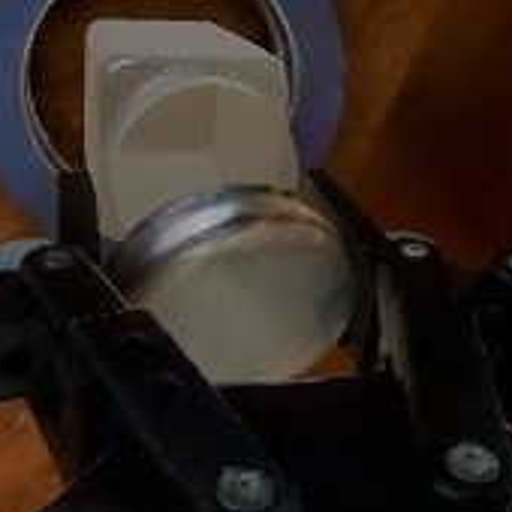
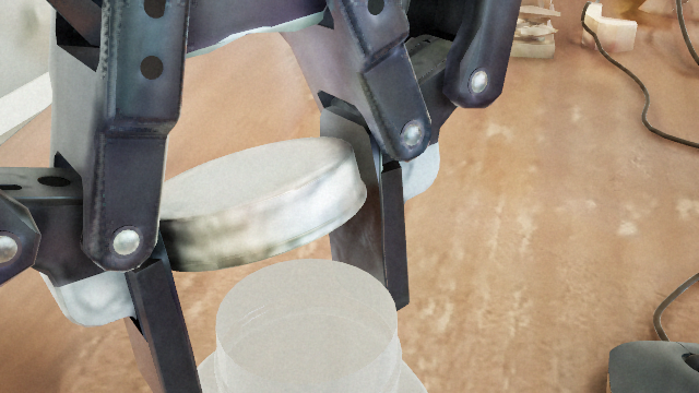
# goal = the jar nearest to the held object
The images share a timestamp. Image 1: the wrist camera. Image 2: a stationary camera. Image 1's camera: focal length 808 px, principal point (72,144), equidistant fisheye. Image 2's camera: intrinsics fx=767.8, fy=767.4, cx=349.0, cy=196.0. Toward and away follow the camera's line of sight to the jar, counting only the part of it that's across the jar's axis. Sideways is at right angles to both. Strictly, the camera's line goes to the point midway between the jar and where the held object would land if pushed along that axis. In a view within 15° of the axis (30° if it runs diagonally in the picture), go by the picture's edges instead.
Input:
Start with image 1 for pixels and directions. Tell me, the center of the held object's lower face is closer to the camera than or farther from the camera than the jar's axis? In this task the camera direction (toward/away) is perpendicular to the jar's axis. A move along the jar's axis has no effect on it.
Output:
farther
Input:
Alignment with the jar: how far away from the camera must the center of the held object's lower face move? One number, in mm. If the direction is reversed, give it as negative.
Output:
-14.0
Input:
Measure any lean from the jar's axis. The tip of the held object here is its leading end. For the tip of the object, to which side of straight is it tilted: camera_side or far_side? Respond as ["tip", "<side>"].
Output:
["tip", "camera_side"]
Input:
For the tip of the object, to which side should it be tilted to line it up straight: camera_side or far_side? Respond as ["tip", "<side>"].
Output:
["tip", "far_side"]
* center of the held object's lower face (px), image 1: (223,282)
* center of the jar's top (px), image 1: (207,178)
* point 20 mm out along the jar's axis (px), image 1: (227,212)
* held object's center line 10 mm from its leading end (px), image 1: (235,322)
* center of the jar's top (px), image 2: (307,314)
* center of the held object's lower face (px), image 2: (260,221)
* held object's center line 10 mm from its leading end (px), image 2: (246,176)
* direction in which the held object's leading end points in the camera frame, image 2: [0.24, 0.92, 0.30]
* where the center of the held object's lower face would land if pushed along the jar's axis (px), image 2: (264,276)
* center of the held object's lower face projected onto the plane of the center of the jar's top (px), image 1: (210,253)
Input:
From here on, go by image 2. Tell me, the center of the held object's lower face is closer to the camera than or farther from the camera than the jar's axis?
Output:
farther
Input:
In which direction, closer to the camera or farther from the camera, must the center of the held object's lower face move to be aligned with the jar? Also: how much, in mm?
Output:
closer, 12.9 mm
